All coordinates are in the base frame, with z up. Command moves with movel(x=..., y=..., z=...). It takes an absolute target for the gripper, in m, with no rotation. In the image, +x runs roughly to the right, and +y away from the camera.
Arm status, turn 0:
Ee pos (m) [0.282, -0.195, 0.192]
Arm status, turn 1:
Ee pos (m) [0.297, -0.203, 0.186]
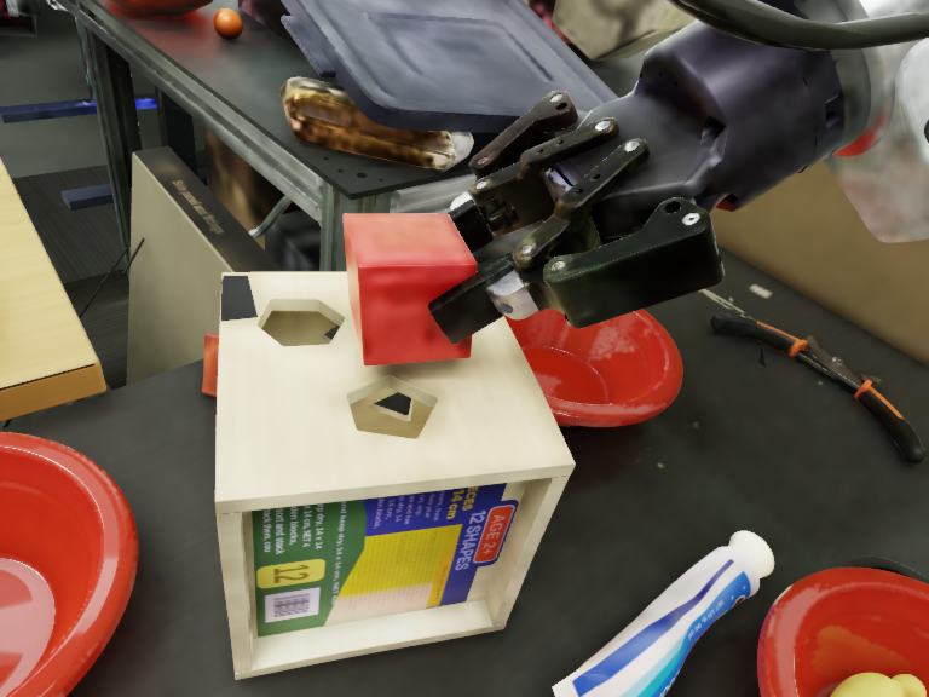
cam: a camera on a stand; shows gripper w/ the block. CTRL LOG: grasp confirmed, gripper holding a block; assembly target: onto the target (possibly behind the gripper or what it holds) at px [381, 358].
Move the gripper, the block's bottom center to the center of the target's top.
movel(x=0.287, y=-0.207, z=0.171)
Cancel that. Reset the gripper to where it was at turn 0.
movel(x=0.282, y=-0.195, z=0.192)
